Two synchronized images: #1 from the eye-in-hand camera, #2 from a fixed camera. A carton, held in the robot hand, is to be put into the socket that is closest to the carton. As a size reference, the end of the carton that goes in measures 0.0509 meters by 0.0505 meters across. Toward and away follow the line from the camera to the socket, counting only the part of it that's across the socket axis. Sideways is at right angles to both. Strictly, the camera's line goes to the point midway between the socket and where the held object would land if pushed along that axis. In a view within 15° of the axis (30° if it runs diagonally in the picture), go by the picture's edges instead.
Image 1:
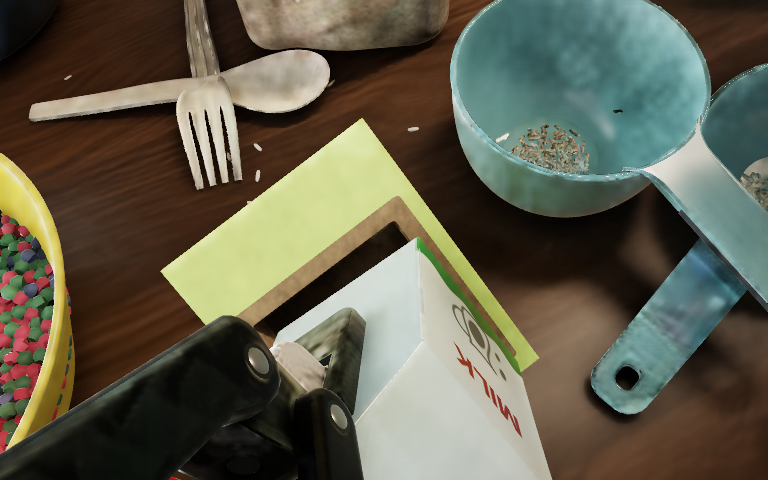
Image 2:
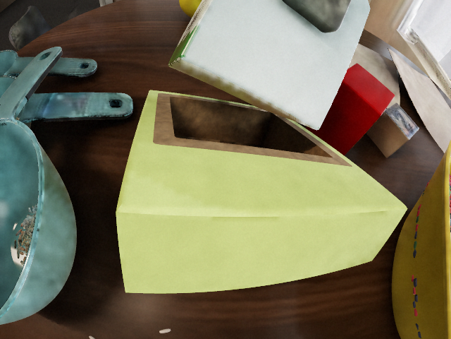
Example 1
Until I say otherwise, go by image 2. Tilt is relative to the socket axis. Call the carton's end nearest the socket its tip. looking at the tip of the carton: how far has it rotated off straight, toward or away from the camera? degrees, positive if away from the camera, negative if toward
-11.8°

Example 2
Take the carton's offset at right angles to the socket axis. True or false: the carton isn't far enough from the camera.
False

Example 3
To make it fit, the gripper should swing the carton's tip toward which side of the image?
Right

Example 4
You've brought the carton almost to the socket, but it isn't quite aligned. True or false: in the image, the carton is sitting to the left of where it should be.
True

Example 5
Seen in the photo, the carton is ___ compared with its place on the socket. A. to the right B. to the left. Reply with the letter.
B

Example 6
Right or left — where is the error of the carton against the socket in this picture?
Left
